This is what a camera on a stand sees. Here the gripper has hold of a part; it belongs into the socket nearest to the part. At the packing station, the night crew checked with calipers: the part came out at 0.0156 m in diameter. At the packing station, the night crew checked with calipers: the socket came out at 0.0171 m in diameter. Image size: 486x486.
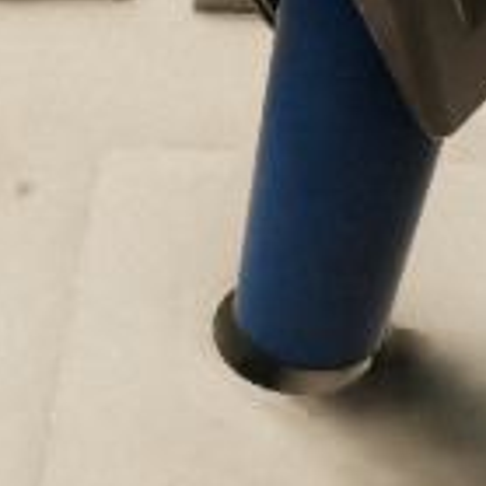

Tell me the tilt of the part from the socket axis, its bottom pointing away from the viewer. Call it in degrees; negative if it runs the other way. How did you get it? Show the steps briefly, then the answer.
If it were straight, the part would be seen about 43° from end-on
It's seen about 48° from end-on
Its top leans 48 - 43 = 5° away from the viewer, so its bottom points toward the viewer
So: -5

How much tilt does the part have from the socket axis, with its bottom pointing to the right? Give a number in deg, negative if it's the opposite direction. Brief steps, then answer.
Bottom at [309, 319]
30 mm back along its center line: [369, 52]
If it were straight, that would be at [345, 62]
The difference has a component of 22.8 px to the right
At about 12.61 px/mm, that's 22.8 / 12.61 = 1.8 mm
Its top leans asin(1.8 / 30) = 3° that way, so its bottom points to the left
So: -3

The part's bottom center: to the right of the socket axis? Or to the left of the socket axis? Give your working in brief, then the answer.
Bottom at [309, 319], socket at [295, 328]
Gap along the axis ≈ 2.7 mm
Pushed straight in, it lands at [306, 336]
Its miss has a component of 11.9 px to the right
Scale that way ≈ 9.59 px/mm
Offset = 11.9 / 9.59 = 1.2 mm
So: Right
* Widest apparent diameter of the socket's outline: 164 px
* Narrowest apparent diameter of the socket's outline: 121 px
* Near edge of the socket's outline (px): [286, 393]
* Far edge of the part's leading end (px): [314, 271]
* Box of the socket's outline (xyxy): [214, 270, 377, 393]
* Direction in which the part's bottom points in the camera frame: [-0.16, 0.67, 0.73]
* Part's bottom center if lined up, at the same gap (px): [297, 311]
